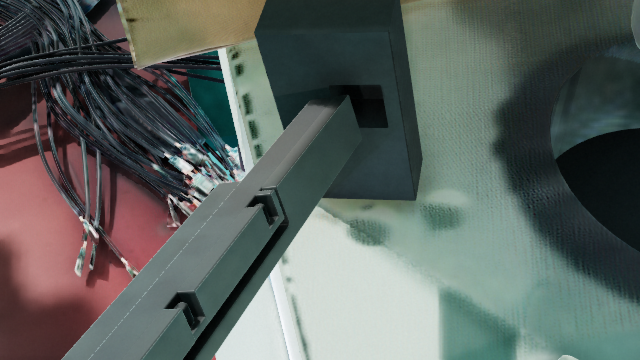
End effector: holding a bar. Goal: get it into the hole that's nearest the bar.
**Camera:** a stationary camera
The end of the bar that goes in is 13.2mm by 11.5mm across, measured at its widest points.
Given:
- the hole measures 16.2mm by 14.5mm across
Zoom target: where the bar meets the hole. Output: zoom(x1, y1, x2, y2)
zoom(210, 40, 500, 330)
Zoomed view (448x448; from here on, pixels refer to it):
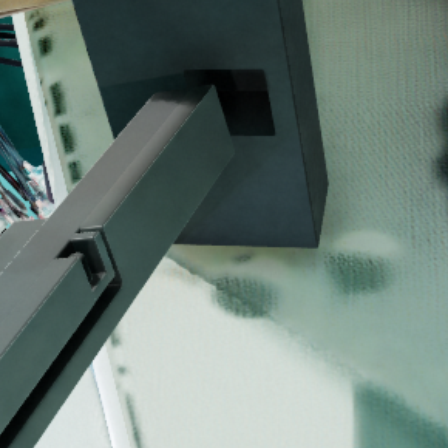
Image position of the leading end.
[195, 122]
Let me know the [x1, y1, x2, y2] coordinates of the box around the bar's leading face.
[154, 82, 236, 159]
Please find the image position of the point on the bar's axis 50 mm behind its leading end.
[78, 274]
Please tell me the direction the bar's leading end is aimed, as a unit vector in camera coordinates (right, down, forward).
[0.35, -0.49, 0.80]
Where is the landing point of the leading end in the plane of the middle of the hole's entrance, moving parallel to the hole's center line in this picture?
[204, 86]
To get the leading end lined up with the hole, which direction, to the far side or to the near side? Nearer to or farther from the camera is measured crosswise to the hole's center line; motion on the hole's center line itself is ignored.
Far side
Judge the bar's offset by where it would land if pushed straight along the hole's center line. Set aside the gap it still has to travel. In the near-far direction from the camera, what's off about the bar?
It's too near the camera.
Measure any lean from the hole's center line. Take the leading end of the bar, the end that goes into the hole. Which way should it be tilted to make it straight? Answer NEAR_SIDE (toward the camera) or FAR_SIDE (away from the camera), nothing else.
NEAR_SIDE
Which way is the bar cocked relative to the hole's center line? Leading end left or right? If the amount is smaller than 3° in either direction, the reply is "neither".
Right
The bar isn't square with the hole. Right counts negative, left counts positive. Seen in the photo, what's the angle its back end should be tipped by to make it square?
-12°
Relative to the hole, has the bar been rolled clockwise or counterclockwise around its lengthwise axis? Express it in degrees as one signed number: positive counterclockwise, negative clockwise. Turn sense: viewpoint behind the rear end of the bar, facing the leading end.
+12
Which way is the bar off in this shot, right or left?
It's off to the left.
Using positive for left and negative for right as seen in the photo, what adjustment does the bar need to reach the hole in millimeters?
-5.1 mm
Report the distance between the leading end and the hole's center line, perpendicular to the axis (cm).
0.58 cm
